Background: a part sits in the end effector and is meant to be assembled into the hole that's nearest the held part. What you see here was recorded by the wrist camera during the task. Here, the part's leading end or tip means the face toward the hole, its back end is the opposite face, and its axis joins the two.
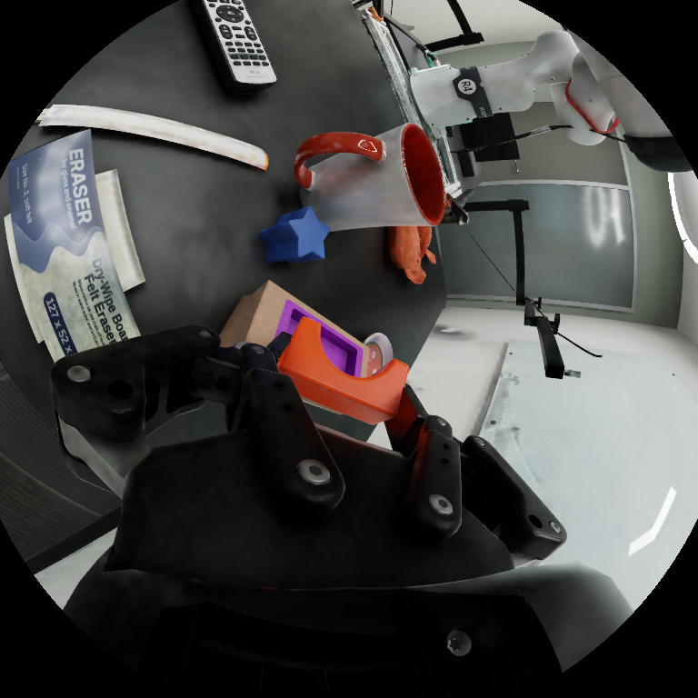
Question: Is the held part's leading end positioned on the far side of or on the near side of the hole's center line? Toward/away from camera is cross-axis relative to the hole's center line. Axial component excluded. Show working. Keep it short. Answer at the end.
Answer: Leading end at [333, 383], hole at [324, 350]
Gap along the axis ≈ 26.1 mm
Pushed straight in, it lands at [305, 390]
Its miss has a component of 30.7 px to the near side
Scale that way ≈ 1.1 px/mm
Offset = 30.7 / 1.1 = 27.9 mm
Answer: near side
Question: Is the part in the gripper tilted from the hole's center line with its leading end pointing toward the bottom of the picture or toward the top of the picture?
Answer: down
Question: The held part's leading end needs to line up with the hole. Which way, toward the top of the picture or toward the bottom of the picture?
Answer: up
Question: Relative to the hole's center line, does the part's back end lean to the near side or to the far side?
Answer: near side
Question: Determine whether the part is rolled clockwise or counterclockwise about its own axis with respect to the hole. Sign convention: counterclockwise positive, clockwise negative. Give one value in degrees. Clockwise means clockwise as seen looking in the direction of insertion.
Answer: -10
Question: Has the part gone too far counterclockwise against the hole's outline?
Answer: No
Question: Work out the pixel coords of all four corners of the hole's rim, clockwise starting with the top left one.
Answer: [293, 307], [357, 349], [352, 389], [280, 351]
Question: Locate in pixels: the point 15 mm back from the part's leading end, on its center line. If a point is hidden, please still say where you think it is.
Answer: [341, 375]
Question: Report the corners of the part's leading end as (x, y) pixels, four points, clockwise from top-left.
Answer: [294, 339], [386, 381], [373, 426], [273, 384]
